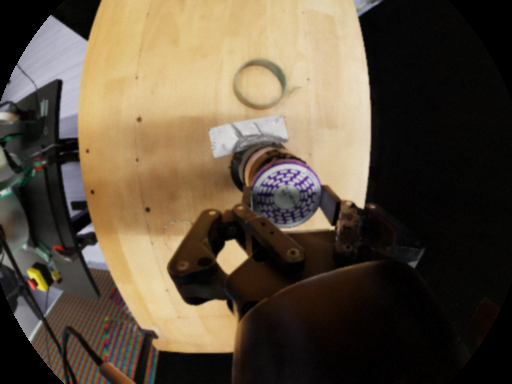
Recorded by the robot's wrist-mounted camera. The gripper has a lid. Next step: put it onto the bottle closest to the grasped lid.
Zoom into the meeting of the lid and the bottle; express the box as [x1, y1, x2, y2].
[200, 100, 340, 240]
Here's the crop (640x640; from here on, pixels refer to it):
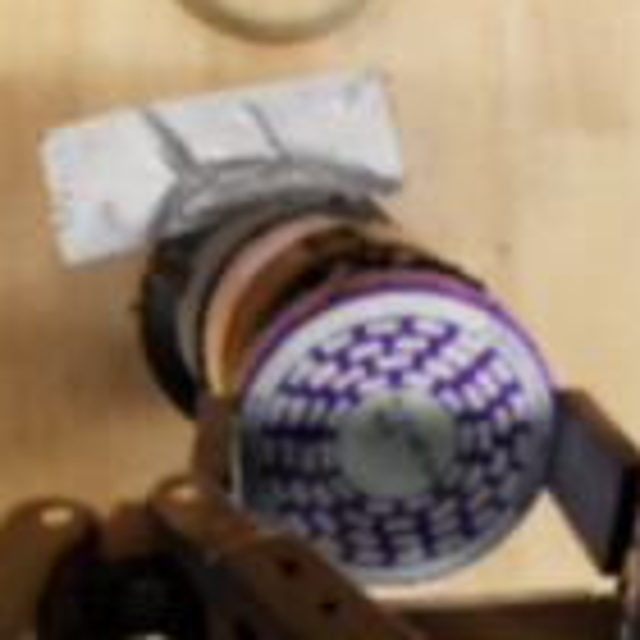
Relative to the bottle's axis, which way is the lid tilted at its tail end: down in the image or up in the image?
down
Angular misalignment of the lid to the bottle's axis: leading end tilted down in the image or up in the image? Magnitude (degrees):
9 degrees up
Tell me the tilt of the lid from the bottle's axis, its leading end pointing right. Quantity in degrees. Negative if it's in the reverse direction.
8
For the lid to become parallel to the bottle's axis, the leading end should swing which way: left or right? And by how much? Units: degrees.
8 degrees left
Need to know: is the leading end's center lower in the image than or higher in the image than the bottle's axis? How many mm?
3.6 mm lower
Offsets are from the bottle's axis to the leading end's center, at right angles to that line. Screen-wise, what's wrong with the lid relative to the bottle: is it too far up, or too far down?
It's too far down on the screen.
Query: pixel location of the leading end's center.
[391, 430]
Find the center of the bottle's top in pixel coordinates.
[404, 396]
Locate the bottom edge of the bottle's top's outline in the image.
[398, 525]
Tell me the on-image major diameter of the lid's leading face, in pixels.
329
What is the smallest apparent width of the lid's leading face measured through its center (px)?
295
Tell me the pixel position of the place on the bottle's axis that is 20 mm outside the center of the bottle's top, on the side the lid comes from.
[437, 420]
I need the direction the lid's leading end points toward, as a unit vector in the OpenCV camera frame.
[-0.02, -0.41, 0.91]
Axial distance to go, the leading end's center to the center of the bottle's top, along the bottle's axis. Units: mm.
13.2 mm
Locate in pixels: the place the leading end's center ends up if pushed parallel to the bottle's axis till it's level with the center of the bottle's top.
[372, 413]
